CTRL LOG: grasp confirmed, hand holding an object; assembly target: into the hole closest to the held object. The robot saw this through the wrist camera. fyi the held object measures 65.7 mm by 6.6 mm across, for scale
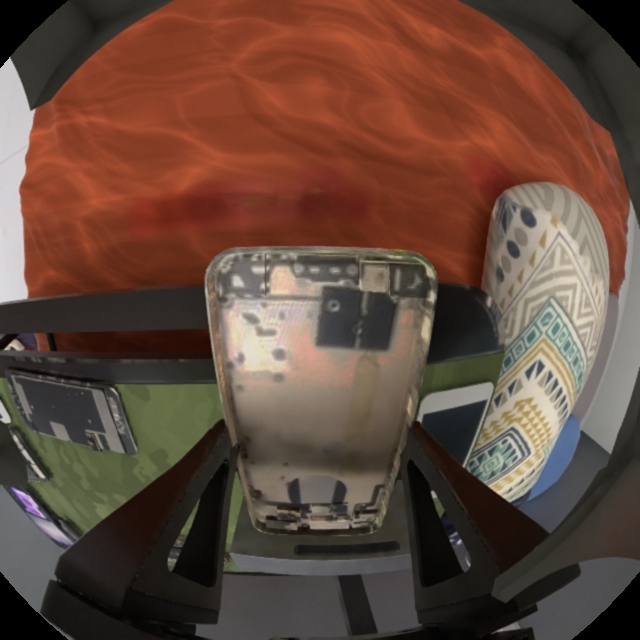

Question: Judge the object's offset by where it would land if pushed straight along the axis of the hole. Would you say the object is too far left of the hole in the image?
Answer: Yes

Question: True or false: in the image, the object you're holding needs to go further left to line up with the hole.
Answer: False

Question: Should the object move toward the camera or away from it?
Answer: away
